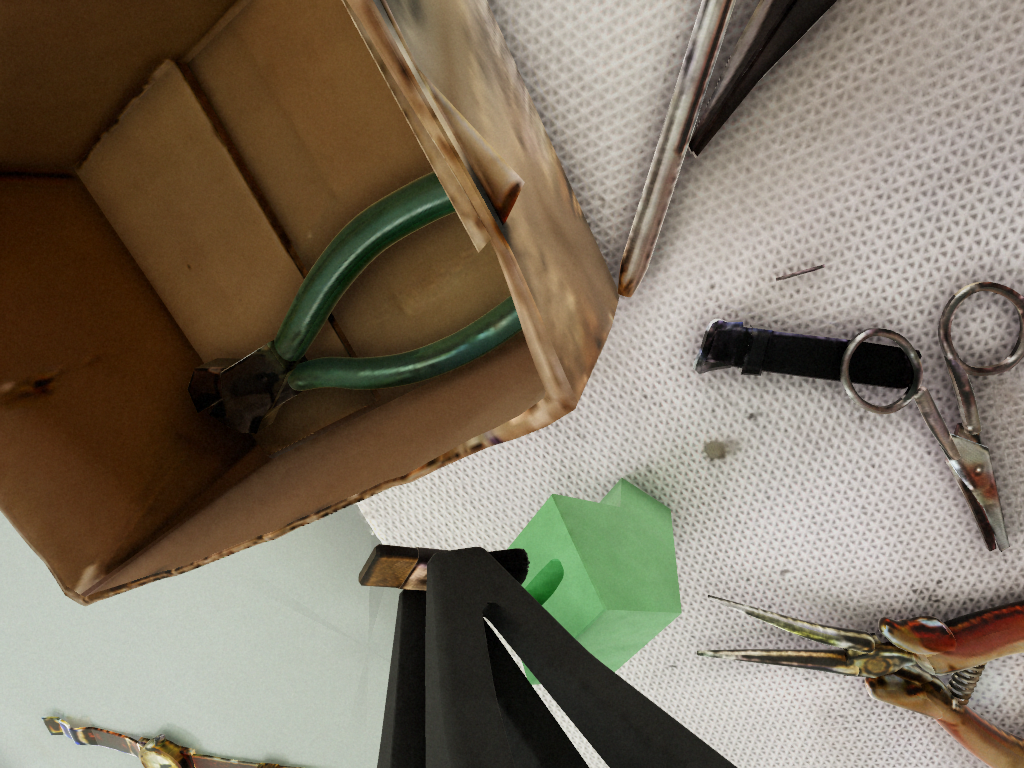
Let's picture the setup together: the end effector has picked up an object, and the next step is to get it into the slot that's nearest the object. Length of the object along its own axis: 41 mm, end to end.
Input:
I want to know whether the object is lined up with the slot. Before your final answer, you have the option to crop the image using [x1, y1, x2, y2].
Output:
[300, 388, 680, 768]
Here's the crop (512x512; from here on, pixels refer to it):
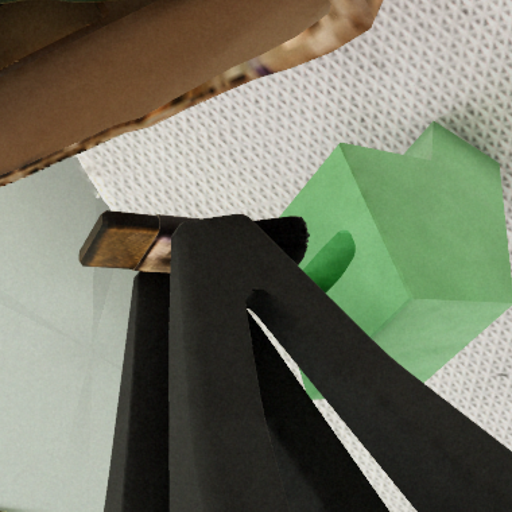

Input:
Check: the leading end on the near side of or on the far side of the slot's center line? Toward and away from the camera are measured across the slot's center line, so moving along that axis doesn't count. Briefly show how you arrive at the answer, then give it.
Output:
Leading end at (297, 255), slot at (323, 271)
Gap along the axis ≈ 14.9 mm
Pushed straight in, it lands at (356, 260)
Its miss has a component of 32.5 px to the near side
Scale that way ≈ 3.11 px/mm
Offset = 32.5 / 3.11 = 10.5 mm
Answer: Near side

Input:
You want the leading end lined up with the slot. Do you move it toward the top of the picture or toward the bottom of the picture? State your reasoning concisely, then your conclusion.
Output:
Leading end at (297, 255), slot at (323, 271)
Gap along the axis ≈ 14.9 mm
Pushed straight in, it lands at (356, 260)
Its miss has a component of 13.4 px toward the top of the picture
Scale that way ≈ 5.15 px/mm
Offset = 13.4 / 5.15 = 2.6 mm
Answer: Down

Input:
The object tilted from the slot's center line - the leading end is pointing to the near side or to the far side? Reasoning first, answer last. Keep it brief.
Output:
Leading end at (297, 255)
30 mm back along its center line: (152, 243)
If it were straight, that would be at (156, 243)
The difference has a component of 4.2 px to the far side
At about 2.59 px/mm, that's 4.2 / 2.59 = 1.6 mm
Its back end leans asin(1.6 / 30) = 3° that way, so its leading end points to the near side
Answer: Near side

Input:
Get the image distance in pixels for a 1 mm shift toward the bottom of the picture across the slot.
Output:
5.0

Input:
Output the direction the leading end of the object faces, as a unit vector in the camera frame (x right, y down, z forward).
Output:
[0.84, 0.25, 0.49]

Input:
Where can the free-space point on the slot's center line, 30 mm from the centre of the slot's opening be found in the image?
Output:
(201, 262)

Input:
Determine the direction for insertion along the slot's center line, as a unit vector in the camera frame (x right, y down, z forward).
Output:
[0.81, 0.27, 0.53]

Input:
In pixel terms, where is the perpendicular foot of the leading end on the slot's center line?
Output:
(266, 267)
